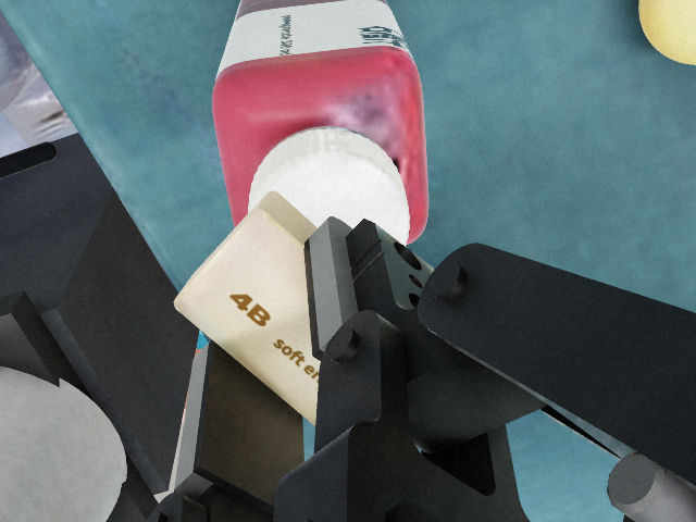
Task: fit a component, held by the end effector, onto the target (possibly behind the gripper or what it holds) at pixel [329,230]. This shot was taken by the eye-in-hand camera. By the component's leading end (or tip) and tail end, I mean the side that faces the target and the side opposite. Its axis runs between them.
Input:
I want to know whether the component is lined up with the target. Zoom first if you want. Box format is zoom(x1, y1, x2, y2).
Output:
zoom(130, 30, 540, 440)
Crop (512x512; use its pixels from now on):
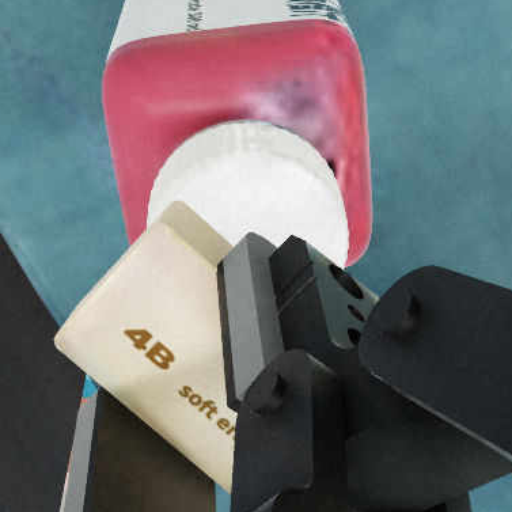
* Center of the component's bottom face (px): (225, 344)
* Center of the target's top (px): (248, 249)
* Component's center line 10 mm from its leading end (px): (215, 372)
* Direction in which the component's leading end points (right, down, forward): [0.10, -0.37, 0.92]
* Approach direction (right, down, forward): [-0.05, -0.49, 0.87]

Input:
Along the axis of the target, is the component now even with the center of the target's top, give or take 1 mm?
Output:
No
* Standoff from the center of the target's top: 37 mm
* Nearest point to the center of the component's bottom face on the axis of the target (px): (255, 353)
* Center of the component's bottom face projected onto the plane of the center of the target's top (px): (223, 241)

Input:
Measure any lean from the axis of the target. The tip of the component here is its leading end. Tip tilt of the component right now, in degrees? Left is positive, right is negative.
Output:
-9°

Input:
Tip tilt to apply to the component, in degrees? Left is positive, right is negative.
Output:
+9°

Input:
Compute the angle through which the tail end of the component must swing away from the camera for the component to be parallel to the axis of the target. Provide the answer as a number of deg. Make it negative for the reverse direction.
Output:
8

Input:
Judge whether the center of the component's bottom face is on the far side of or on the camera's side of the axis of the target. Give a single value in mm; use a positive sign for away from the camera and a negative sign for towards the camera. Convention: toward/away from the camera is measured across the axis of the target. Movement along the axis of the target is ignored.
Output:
-2

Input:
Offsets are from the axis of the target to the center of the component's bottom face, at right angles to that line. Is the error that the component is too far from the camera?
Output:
No

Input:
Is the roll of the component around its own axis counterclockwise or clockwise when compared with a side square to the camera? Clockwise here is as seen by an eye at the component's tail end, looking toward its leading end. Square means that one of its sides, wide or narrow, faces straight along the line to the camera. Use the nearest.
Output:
Clockwise

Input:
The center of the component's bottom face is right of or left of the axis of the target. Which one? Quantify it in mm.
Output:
Left, 5 mm

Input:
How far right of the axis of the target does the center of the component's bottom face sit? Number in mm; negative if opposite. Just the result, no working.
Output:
-5

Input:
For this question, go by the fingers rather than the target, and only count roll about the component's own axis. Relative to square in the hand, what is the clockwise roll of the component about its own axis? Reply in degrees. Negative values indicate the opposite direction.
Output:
1
